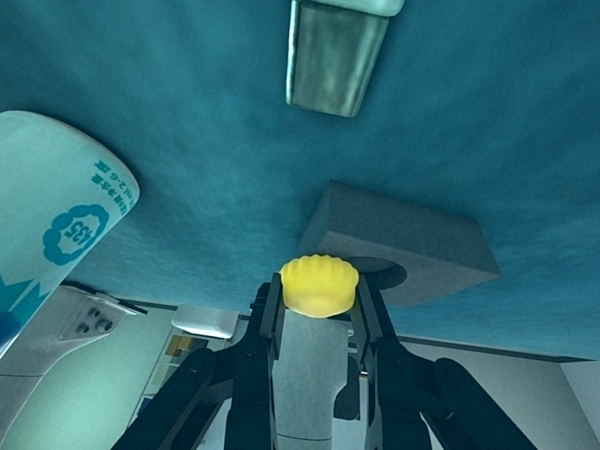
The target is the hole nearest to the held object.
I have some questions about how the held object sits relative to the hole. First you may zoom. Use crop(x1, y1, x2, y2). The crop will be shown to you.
crop(160, 120, 490, 450)
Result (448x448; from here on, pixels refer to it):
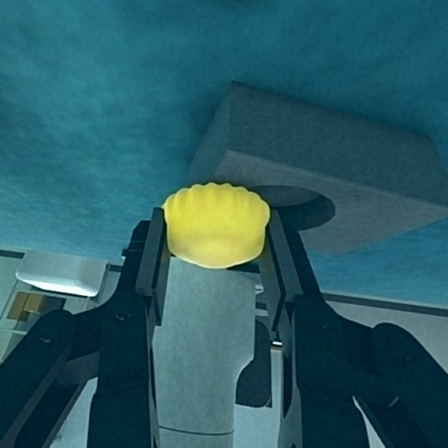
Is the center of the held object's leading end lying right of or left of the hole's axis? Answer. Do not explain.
left
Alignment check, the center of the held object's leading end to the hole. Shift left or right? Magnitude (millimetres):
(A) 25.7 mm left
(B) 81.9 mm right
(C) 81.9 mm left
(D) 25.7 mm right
D
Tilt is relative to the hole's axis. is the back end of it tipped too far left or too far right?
right
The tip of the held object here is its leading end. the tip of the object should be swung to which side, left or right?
right
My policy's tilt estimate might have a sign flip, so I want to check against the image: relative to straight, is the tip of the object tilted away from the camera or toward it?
The tip is tilted away from the camera.
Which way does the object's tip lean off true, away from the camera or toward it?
Away
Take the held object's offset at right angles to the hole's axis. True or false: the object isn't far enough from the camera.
True
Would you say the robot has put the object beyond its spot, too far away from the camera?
No
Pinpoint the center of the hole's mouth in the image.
(274,212)
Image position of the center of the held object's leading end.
(214,209)
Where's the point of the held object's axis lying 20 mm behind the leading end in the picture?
(214,255)
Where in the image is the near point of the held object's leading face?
(209,180)
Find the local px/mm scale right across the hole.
2.4
